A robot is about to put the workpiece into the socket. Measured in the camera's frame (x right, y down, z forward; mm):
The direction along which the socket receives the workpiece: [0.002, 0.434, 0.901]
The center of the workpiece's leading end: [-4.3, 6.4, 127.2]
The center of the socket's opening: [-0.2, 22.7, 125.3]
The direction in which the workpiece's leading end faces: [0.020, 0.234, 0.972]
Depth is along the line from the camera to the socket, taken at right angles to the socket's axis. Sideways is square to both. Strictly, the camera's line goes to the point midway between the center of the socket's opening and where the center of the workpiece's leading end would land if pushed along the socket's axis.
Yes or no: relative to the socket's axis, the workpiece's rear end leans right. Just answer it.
No
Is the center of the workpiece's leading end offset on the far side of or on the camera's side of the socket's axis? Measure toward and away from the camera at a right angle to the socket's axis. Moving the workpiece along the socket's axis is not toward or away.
Far side
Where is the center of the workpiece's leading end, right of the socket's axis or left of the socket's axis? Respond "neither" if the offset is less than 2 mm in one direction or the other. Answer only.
Left
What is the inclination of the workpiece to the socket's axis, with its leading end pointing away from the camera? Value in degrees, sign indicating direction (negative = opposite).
12
